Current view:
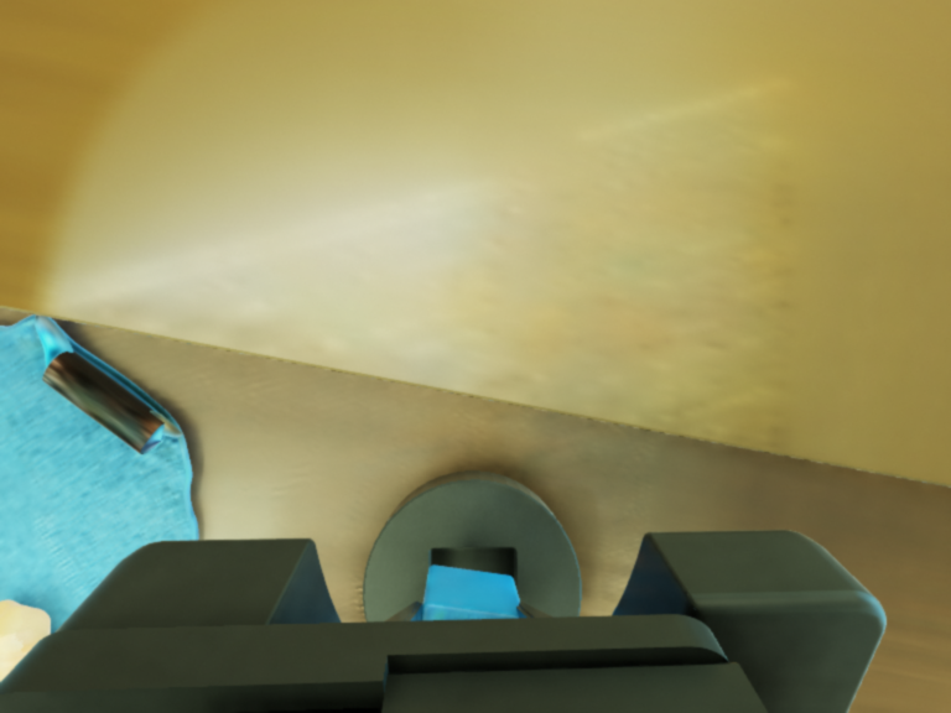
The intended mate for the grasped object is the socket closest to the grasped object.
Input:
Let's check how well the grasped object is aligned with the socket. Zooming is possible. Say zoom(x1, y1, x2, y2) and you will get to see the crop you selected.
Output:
zoom(370, 510, 550, 690)
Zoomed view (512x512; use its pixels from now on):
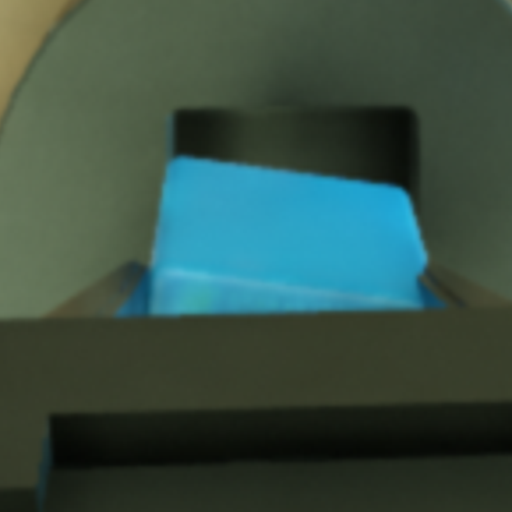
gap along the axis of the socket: 17.6 mm
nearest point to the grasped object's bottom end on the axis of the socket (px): (295, 299)
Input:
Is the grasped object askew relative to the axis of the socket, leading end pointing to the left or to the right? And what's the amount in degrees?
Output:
left, 1°
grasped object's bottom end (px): (272, 287)
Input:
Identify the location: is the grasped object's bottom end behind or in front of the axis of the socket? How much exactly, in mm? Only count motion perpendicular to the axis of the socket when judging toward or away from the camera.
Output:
in front, 1.5 mm
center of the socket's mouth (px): (292, 232)
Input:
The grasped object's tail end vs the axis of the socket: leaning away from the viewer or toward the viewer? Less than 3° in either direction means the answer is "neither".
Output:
neither
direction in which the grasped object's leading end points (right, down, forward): [-0.04, 0.07, 1.00]
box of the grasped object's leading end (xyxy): [132, 151, 409, 425]
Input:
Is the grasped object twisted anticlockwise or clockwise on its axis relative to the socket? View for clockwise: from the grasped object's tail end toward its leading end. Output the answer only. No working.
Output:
clockwise
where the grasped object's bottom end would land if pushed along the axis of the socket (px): (272, 222)
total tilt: 1°
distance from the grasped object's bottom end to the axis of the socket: 3.1 mm
